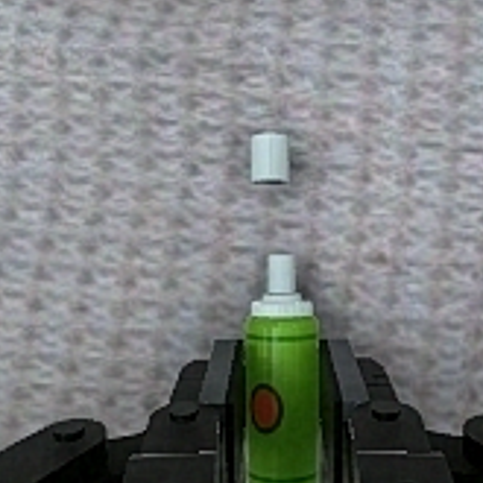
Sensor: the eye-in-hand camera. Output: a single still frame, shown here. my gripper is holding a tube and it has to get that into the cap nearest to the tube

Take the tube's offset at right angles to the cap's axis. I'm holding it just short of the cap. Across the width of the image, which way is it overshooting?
To the right.
